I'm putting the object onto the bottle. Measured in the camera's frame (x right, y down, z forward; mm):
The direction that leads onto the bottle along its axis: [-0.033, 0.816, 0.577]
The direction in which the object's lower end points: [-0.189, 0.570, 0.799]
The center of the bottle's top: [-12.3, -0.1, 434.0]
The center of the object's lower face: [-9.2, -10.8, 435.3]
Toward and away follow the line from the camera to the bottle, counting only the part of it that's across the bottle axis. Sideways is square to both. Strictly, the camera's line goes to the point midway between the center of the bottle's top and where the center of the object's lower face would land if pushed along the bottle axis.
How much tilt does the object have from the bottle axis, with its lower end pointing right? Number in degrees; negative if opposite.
-9

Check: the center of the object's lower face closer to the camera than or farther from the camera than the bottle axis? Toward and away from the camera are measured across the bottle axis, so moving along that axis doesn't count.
Farther

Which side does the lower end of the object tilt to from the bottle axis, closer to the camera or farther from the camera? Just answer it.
Farther

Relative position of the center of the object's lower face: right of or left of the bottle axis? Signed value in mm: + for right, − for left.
2.9
